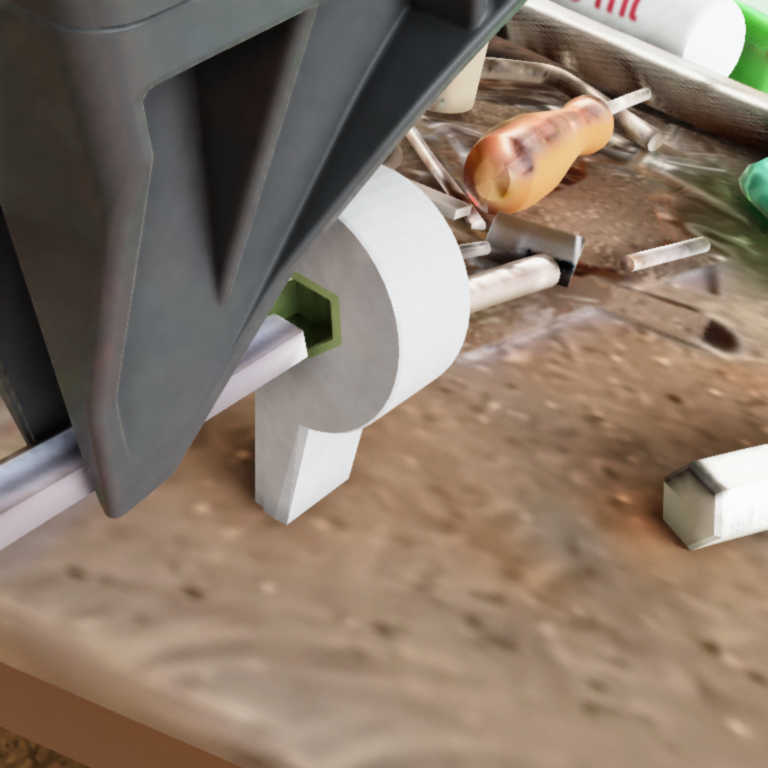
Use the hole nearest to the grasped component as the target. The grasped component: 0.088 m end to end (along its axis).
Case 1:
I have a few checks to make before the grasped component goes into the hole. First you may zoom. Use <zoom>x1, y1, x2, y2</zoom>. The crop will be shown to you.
<zoom>220, 250, 380, 410</zoom>
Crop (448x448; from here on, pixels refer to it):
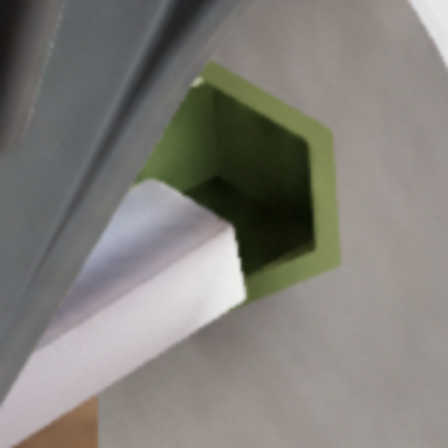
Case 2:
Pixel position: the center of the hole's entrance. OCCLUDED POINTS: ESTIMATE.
[210, 186]
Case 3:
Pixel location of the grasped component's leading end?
[175, 244]
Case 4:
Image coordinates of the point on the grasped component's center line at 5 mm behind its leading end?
[121, 276]
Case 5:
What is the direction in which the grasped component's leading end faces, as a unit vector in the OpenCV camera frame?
[0.60, -0.44, 0.67]
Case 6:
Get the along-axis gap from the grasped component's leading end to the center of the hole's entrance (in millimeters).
2.8 mm
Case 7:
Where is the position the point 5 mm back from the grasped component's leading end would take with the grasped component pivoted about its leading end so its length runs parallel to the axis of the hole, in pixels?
[121, 273]
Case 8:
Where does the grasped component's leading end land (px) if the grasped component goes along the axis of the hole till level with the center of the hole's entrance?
[204, 229]
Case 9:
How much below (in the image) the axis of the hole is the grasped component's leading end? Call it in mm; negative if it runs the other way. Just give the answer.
+2.3
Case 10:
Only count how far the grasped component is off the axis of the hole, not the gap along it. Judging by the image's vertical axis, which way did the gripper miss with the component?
Down
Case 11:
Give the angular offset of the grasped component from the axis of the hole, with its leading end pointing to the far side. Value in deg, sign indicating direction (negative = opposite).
-2.0
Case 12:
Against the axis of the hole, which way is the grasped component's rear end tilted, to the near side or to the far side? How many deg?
Far side, 2.0°
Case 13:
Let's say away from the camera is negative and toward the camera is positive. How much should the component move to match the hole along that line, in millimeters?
+2.5 mm
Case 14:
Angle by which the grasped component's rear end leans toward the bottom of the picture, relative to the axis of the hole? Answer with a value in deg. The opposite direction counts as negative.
+2.4
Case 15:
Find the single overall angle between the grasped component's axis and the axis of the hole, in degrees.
3.1°
